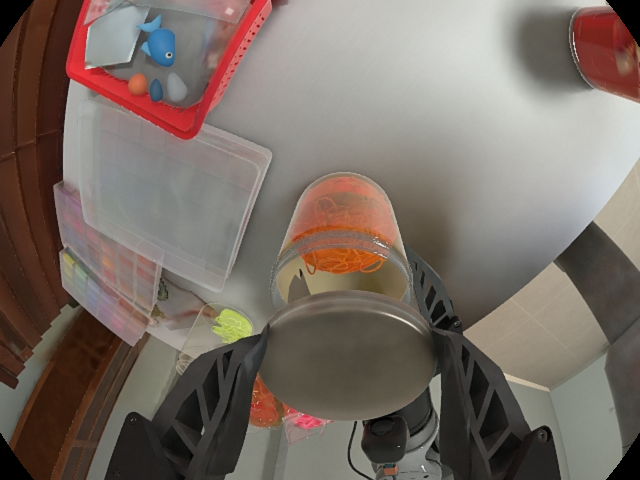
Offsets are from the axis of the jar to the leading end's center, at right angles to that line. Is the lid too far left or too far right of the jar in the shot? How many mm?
Right, 4.2 mm
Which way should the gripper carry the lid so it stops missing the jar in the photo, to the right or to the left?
It should carry it to the left.
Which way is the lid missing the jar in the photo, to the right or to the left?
It's missing it to the right.
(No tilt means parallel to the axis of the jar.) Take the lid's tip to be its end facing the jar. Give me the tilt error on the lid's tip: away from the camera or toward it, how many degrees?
Away from the camera, 15°
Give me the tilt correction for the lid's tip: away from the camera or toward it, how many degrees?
Toward the camera, 15°
